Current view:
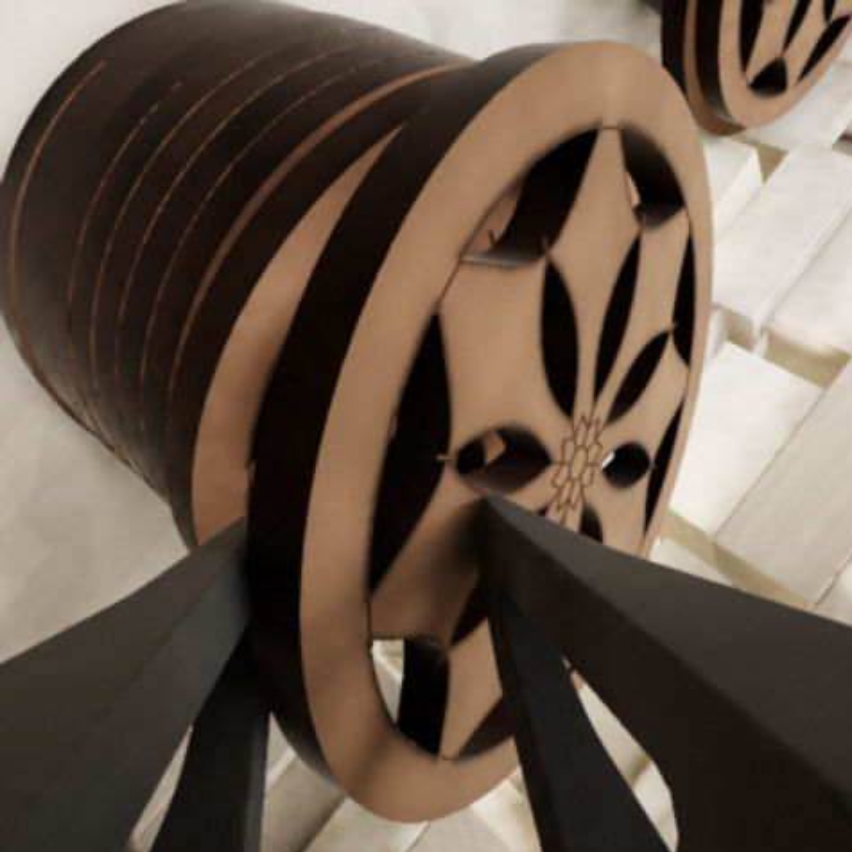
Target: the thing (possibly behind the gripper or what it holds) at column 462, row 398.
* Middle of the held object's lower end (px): (533, 450)
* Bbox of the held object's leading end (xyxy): [246, 43, 672, 793]
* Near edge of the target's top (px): (268, 262)
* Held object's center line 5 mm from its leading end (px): (555, 457)
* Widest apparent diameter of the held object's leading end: 771 px
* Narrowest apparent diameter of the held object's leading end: 381 px
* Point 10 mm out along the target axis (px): (493, 419)
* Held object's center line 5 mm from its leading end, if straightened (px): (553, 463)
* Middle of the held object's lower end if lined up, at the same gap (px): (561, 466)
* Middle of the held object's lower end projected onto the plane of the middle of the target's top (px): (427, 377)
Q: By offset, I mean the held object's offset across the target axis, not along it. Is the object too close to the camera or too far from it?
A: Too close
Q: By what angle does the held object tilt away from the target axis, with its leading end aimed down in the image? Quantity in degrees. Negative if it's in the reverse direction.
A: 16
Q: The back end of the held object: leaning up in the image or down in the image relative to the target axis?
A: Up
